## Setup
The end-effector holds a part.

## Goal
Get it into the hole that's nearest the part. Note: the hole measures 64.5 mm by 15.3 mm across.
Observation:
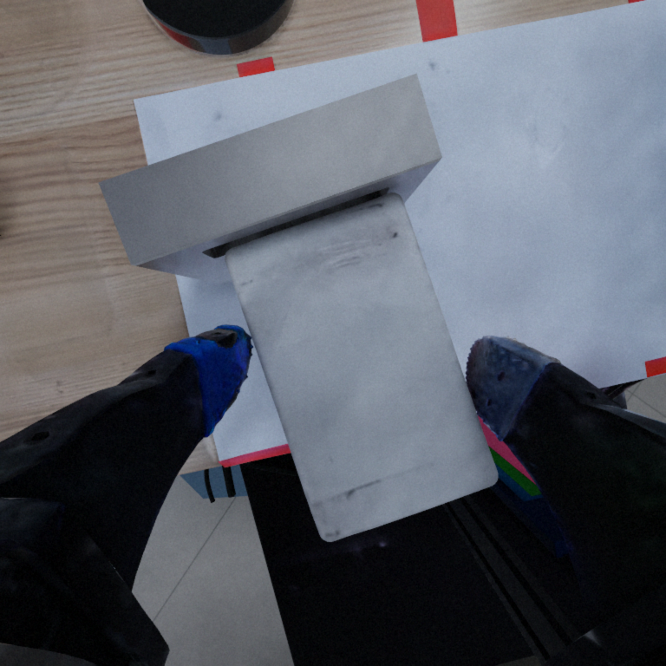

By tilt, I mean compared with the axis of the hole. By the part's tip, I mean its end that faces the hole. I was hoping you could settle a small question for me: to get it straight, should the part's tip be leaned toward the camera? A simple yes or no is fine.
Yes
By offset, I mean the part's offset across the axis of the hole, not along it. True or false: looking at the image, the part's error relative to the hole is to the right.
True
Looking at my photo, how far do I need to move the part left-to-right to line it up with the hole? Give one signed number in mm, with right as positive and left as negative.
-5 mm
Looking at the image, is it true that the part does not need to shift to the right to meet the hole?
Yes
